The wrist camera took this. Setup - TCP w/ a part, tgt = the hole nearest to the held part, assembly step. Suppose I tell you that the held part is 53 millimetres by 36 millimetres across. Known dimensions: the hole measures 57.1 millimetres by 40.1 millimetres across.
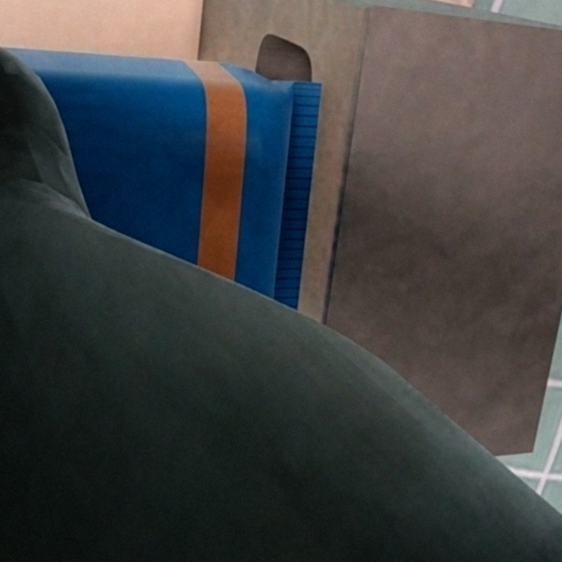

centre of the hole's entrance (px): (270, 167)
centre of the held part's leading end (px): (306, 218)
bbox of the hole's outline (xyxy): [233, 28, 317, 322]
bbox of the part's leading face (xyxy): [293, 93, 320, 335]
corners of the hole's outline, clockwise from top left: (259, 28), (317, 52), (282, 322), (233, 258)
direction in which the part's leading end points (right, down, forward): [0.93, 0.02, 0.37]
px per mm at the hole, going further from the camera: 1.4
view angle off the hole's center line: 72 degrees
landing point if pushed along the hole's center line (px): (328, 219)
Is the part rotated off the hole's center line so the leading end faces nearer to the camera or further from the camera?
nearer
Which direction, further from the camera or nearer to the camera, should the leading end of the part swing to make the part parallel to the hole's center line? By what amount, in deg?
3 degrees further
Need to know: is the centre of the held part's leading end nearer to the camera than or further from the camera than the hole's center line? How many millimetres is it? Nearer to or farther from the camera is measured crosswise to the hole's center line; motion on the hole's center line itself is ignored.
36 mm nearer
